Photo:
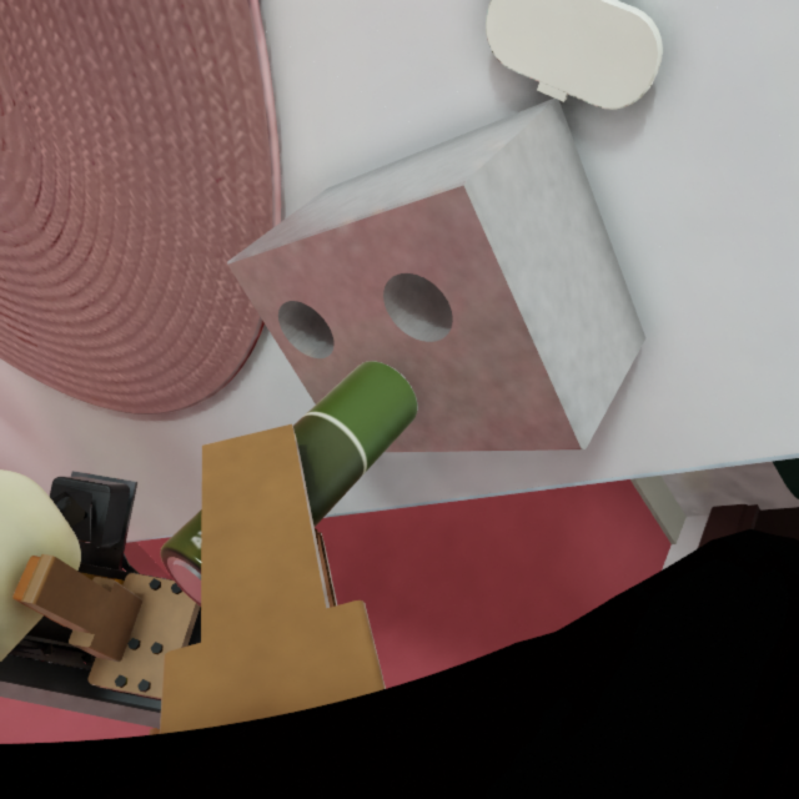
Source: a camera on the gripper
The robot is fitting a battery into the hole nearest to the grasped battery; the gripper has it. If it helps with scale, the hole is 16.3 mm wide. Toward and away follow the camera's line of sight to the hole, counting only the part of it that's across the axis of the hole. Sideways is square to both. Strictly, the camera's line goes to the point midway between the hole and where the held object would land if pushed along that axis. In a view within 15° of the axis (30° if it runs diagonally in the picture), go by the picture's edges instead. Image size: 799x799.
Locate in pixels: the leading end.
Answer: (391, 387)
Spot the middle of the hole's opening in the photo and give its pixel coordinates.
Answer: (417, 308)
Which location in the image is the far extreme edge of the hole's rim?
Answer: (399, 328)
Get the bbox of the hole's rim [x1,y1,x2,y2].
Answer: [383, 273, 452, 341]
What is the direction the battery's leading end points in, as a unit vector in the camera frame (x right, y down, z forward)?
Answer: [0.55, -0.57, 0.61]
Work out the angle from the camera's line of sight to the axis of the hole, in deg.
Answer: 46 deg
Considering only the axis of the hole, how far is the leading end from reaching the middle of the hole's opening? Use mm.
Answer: 20.8 mm
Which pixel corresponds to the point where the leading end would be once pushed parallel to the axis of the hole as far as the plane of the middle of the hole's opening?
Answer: (444, 326)
